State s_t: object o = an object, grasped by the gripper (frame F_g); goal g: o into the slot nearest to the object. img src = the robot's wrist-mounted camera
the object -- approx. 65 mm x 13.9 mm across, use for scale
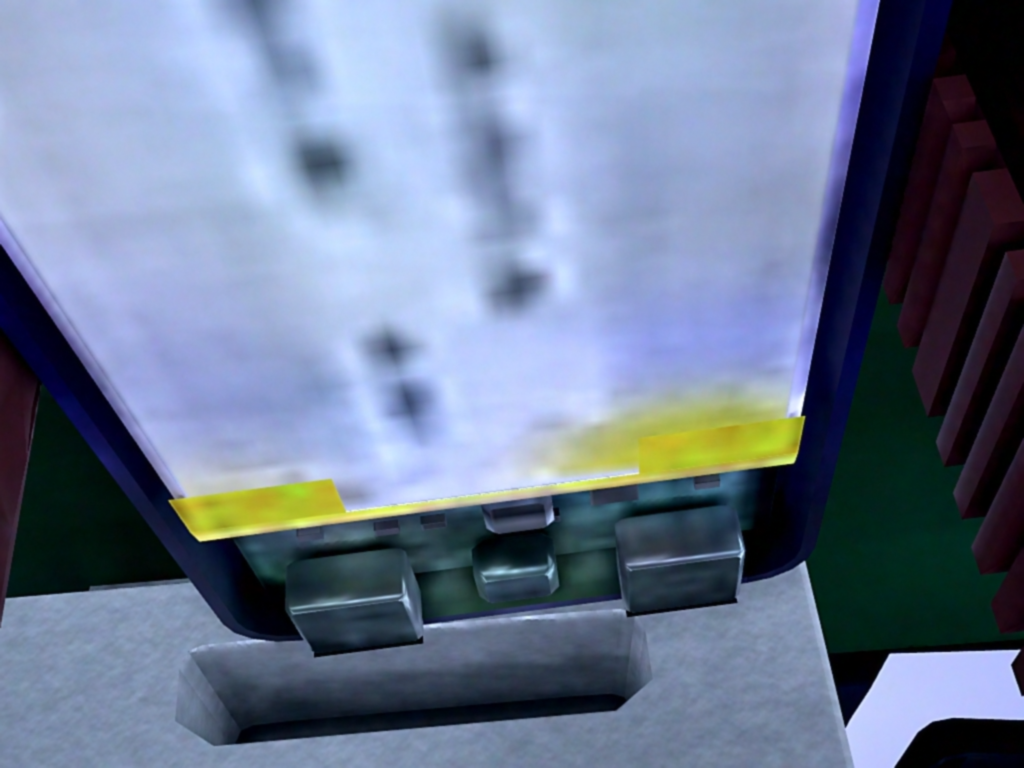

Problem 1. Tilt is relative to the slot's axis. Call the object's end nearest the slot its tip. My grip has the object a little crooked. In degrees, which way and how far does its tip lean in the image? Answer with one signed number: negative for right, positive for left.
-4°
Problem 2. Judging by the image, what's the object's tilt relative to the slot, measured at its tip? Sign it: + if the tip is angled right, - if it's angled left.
4°
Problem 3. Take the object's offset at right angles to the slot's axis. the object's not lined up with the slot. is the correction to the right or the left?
to the left
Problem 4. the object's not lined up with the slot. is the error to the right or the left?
to the right
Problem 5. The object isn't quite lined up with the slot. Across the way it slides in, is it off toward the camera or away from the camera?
toward
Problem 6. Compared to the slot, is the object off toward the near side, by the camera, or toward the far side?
Toward the near side, 4.5 mm.
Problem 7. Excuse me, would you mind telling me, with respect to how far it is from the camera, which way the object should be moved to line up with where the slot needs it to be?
Farther from the camera
